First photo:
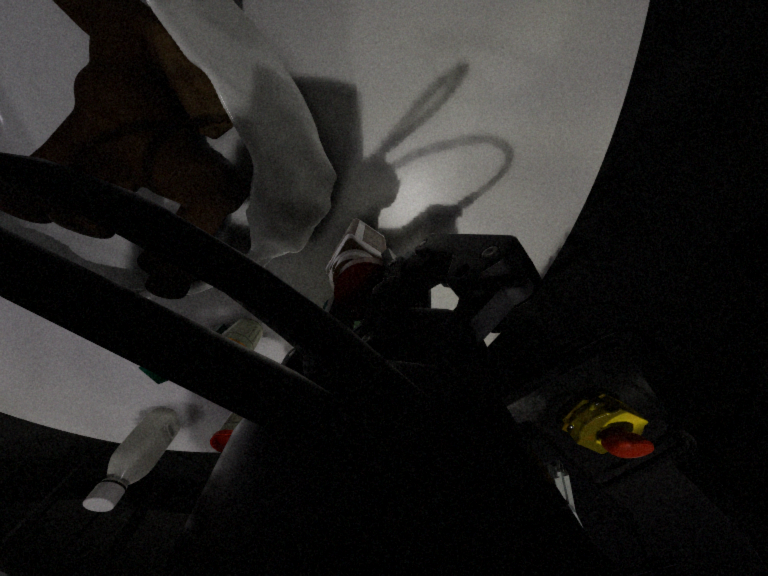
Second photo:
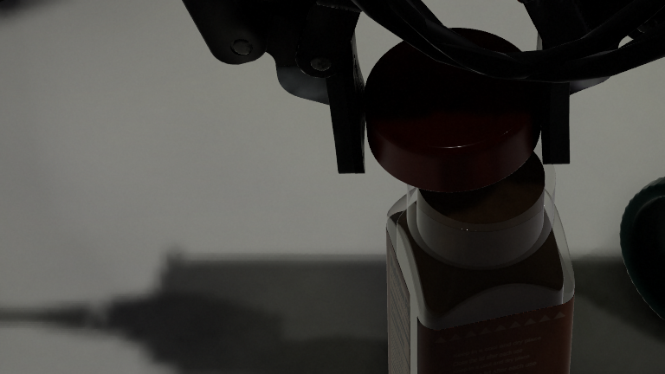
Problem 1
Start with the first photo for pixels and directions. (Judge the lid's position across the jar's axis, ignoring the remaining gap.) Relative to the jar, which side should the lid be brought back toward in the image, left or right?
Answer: Left
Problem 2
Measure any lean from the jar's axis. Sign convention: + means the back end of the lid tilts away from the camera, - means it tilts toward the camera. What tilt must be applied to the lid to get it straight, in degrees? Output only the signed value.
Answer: +4
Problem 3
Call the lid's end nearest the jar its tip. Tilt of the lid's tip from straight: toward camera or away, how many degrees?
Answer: Away, 4°
